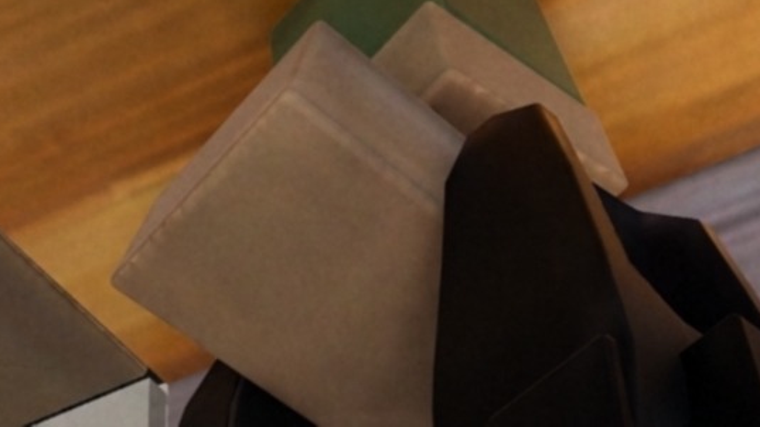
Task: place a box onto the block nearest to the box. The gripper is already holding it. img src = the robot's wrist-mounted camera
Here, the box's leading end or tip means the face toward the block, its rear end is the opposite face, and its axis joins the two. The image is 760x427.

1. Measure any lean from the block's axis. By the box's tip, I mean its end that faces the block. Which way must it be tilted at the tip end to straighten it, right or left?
left
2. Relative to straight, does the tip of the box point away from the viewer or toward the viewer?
away
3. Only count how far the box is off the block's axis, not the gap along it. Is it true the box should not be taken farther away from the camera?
No
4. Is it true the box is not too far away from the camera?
Yes
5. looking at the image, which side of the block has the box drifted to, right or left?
left
